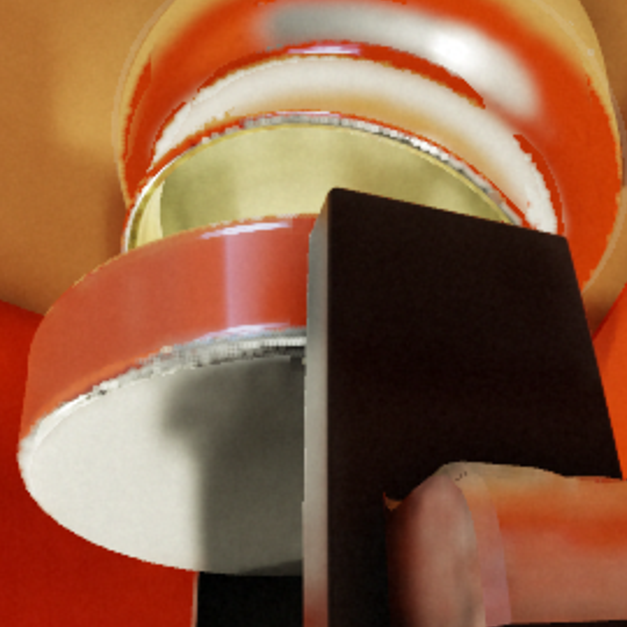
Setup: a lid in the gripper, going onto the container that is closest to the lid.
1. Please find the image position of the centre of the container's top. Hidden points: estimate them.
(327, 308)
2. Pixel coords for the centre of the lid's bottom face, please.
(301, 392)
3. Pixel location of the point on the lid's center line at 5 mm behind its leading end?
(304, 429)
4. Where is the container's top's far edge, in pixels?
(292, 433)
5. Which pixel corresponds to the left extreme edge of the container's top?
(116, 247)
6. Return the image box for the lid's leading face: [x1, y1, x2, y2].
[29, 209, 567, 493]
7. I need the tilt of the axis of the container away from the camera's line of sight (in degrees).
46°
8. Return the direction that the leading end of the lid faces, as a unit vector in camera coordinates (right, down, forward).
[-0.11, -0.76, 0.64]
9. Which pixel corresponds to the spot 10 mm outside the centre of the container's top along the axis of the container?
(311, 364)
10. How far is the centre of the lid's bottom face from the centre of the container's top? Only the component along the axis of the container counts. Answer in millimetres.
15.2 mm
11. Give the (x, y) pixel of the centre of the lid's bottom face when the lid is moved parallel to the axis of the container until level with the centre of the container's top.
(326, 304)
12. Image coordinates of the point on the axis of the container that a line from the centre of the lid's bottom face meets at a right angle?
(303, 396)
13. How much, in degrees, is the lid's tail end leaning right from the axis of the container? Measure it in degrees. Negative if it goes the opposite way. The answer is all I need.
17
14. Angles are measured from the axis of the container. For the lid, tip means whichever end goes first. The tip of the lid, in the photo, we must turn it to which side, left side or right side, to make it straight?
right
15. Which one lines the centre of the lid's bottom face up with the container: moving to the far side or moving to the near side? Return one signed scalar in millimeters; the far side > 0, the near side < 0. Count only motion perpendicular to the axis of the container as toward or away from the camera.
0.7
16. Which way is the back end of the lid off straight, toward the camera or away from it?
Away from the camera, by 7°.
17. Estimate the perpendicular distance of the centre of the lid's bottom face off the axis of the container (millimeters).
0.8 mm
